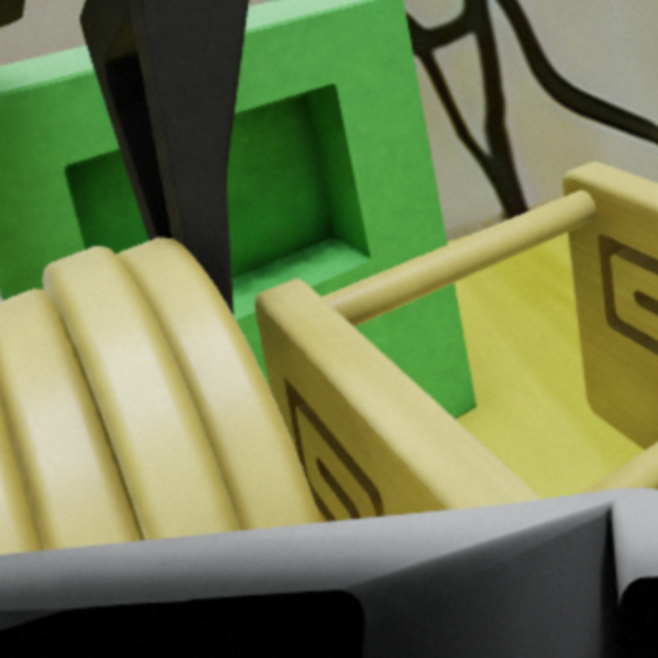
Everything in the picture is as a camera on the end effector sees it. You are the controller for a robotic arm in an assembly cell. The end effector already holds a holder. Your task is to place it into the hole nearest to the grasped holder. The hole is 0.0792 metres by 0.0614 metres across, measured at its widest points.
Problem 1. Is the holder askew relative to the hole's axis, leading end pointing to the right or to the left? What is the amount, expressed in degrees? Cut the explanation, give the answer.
1 deg right
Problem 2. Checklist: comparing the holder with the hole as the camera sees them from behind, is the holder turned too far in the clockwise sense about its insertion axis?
Yes
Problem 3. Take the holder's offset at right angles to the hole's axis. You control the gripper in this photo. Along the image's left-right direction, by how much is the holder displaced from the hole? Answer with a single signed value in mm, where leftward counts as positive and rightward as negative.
-13.2 mm
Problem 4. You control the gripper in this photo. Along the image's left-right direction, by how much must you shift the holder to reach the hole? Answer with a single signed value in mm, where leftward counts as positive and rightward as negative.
+13.2 mm
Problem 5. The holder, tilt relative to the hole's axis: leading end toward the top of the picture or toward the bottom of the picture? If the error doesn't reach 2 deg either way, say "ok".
ok
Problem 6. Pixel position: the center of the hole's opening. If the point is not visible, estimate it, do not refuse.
(233, 218)
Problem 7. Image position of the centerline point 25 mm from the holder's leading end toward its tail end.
(529, 404)
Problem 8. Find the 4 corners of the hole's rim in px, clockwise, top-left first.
(62, 166), (335, 82), (371, 260), (118, 372)
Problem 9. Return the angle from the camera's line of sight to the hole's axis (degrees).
24
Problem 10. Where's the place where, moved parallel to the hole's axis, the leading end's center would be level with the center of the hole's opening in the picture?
(276, 217)
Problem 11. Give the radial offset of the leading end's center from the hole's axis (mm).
13.4
